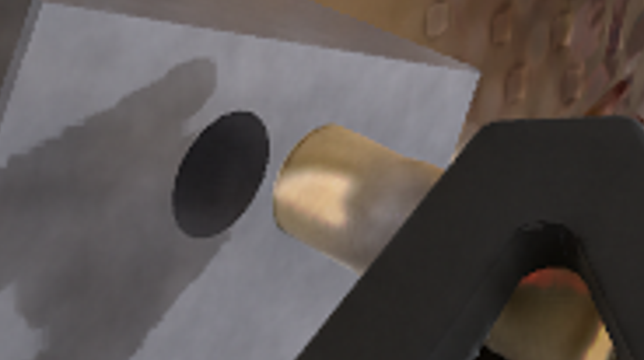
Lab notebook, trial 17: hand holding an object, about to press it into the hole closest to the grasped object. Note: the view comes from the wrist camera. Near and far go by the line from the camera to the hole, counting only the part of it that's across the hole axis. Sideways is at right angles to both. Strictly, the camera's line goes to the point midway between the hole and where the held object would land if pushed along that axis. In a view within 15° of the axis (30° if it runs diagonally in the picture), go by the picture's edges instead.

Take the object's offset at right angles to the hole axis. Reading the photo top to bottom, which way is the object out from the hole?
Toward the top
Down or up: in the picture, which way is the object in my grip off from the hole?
up
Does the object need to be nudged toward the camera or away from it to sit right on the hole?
Toward it
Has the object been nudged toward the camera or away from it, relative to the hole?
Away from it
